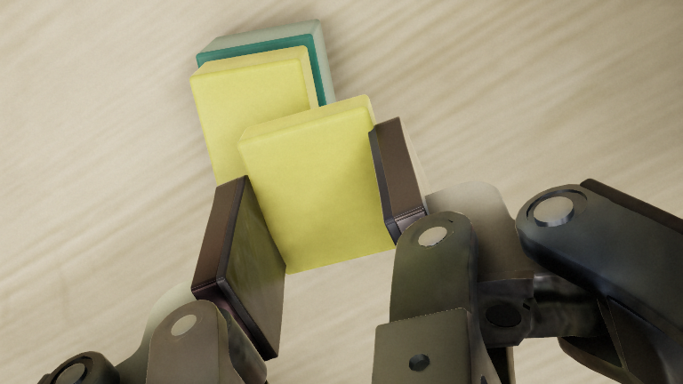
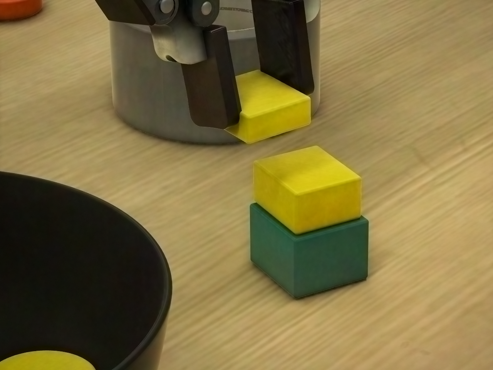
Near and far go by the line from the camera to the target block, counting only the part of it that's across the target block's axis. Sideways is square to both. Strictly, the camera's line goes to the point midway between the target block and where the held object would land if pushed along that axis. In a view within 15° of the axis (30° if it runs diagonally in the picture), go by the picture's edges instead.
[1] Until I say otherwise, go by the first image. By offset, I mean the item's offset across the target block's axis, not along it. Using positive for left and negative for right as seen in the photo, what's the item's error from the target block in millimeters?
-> -19.0 mm

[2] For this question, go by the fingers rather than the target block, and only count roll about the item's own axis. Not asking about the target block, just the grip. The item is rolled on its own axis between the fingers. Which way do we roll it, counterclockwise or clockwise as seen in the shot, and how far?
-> Counterclockwise, 6°

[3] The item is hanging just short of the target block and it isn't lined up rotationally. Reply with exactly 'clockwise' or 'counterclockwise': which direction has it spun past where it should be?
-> counterclockwise
